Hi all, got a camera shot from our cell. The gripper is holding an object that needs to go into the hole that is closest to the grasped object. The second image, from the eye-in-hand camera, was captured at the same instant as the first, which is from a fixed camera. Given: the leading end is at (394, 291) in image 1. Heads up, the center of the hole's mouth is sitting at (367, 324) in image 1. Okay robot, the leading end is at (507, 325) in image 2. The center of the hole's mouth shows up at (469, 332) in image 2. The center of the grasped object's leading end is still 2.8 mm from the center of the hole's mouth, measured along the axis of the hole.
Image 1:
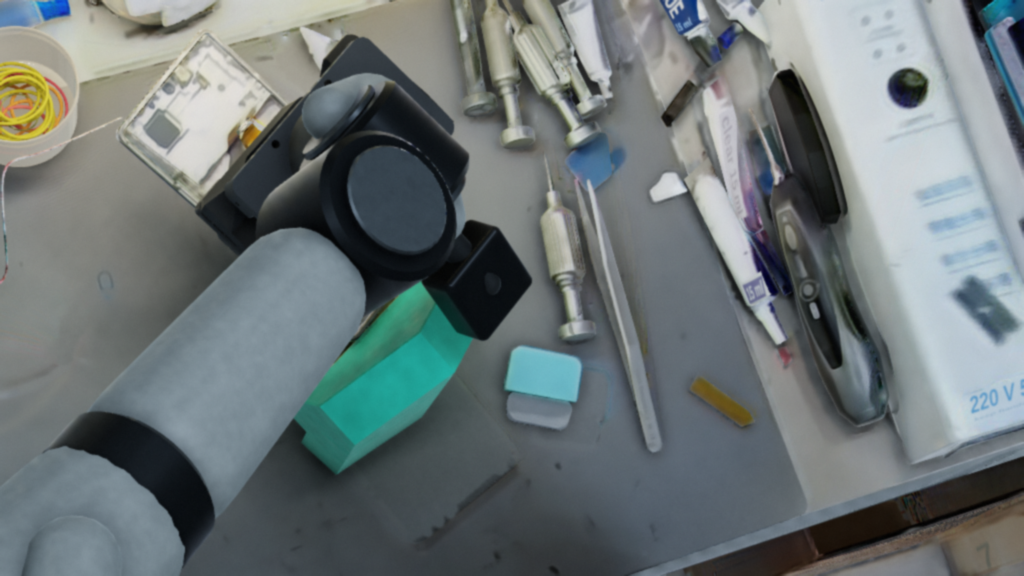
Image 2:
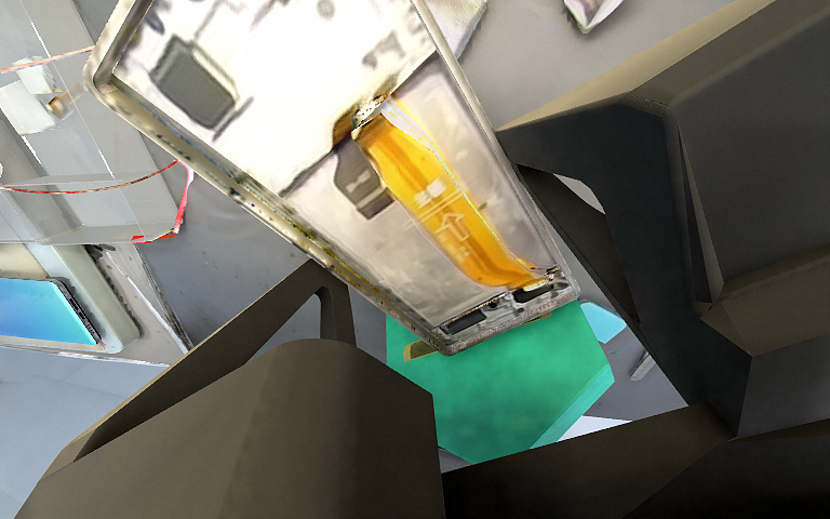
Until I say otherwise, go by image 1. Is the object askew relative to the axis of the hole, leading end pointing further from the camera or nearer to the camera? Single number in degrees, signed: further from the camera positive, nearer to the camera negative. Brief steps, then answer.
If it were straight, the object would be seen about 71° from end-on
It's seen about 78° from end-on
Its rear end leans 78 - 71 = 7° further from the camera, so its leading end points nearer to the camera
Answer: -7
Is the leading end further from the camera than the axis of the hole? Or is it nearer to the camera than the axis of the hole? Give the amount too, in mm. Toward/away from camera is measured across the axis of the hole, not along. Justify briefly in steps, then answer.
Image 1: leading end at (394, 291), hole at (367, 324)
Image 2: leading end at (507, 325), hole at (469, 332)
Let g be the gap along the axis, d the offset away from image 1's camera, and s the offset to the right in image 1
s ≈ 21.5 mm
In image 1 it looks 3.2 mm out along the axis: 0.95 g + 0.32 d = 3.2
In image 2 it looks -15.1 mm across the axis (down is positive): -0.77 d - 0.64 s = -15.1
Solving: g = 2.8 mm, d = 1.7 mm
Answer: further, 1.7 mm
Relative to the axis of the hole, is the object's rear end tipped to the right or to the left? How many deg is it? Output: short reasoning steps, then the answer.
Leading end at (394, 291)
50 mm back along its center line: (323, 228)
If it were straight, that would be at (333, 222)
The difference has a component of 11.6 px to the left
At about 1.96 px/mm, that's 11.6 / 1.96 = 5.9 mm
Its rear end leans asin(5.9 / 50) = 7° that way, so its leading end points to the right
Answer: left, 7 degrees
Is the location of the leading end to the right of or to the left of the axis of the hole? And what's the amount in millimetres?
right, 21.5 mm
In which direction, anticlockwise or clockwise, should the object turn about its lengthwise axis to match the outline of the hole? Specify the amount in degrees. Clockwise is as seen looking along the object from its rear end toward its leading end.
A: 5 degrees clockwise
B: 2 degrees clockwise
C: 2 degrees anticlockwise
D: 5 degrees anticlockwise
A
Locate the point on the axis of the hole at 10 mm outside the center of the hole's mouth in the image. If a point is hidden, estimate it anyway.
(355, 310)
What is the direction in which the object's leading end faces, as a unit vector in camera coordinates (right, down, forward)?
[0.72, 0.65, 0.24]
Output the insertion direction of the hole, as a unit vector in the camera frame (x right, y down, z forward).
[0.61, 0.71, 0.35]
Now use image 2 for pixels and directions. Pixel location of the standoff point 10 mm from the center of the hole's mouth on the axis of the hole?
(461, 325)
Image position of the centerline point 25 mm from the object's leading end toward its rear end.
(483, 299)
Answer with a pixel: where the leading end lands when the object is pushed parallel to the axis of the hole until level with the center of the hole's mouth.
(509, 327)
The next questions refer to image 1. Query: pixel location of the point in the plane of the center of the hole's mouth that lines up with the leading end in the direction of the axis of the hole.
(397, 295)
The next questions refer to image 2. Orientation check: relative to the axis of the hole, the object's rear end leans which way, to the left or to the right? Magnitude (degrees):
left, 5 degrees
